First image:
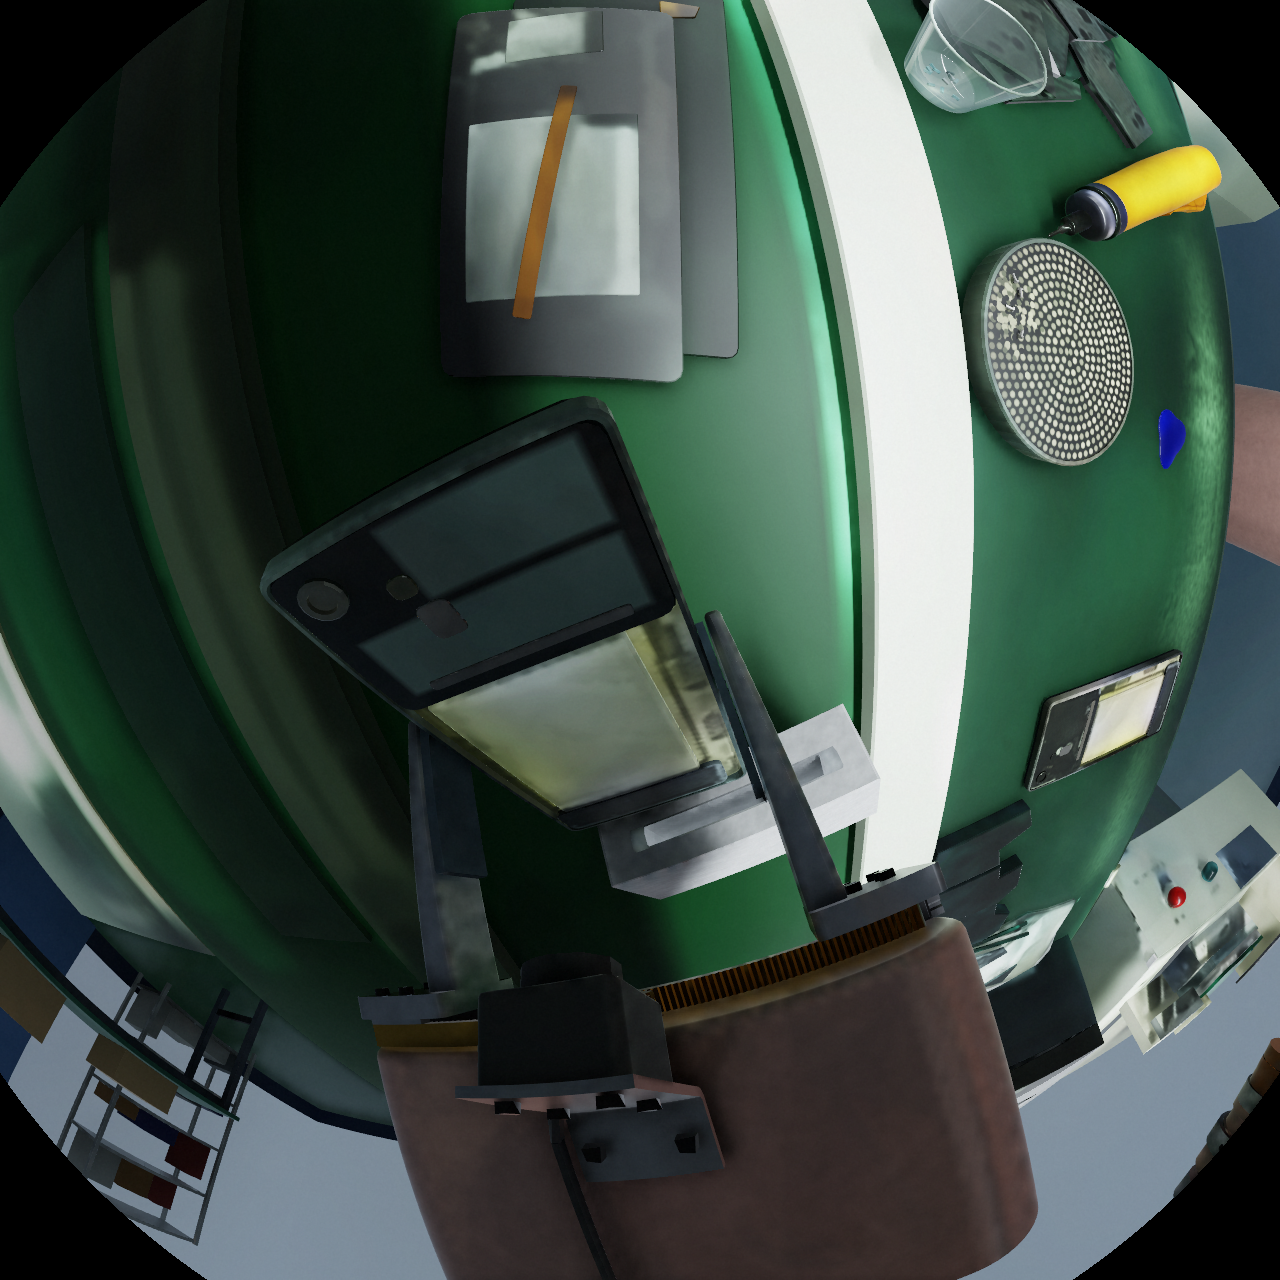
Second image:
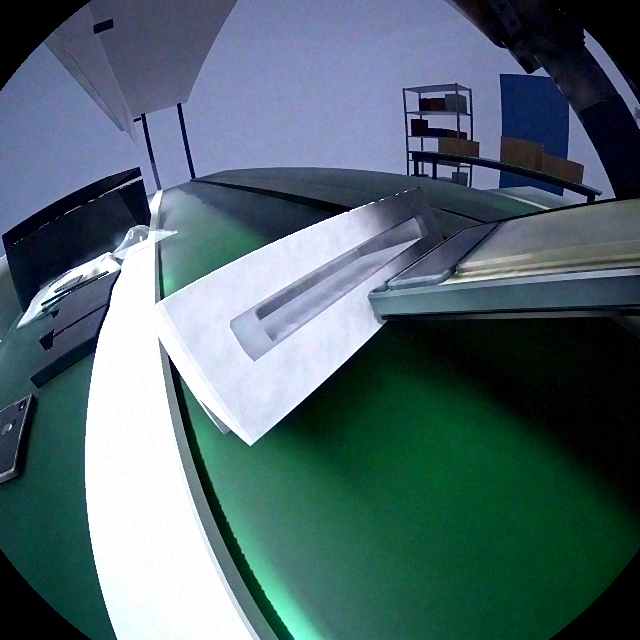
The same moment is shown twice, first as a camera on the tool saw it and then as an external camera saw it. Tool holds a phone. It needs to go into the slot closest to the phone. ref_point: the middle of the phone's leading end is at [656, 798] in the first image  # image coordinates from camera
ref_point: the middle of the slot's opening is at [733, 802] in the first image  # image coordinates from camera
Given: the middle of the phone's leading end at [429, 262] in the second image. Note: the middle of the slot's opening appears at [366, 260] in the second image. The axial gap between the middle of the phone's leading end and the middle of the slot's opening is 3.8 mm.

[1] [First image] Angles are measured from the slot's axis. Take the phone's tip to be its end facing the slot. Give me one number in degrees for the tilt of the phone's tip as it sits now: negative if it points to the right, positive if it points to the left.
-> +5°

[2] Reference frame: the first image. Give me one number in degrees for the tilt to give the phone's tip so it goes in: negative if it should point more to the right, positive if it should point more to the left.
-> -5°

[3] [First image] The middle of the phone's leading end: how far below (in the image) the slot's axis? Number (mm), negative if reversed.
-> -4.9

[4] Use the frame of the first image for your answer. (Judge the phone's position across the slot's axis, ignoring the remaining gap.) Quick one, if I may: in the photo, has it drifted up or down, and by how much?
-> Up, 4.9 mm

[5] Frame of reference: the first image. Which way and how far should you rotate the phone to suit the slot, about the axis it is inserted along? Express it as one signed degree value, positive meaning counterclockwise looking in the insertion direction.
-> +2°

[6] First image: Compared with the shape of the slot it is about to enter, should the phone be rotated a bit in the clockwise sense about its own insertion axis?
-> No

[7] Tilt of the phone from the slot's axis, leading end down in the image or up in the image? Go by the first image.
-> Down

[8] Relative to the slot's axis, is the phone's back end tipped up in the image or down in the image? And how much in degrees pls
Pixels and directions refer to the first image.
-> Up, 2°
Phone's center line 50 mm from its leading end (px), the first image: [615, 752]
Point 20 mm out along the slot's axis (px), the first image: [721, 789]
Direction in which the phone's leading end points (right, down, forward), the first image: [0.30, 0.56, 0.78]
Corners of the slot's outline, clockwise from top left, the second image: [253, 310], [414, 217], [423, 236], [272, 344]
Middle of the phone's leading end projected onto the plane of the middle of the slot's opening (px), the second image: [420, 264]
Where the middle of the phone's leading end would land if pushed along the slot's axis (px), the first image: [659, 800]
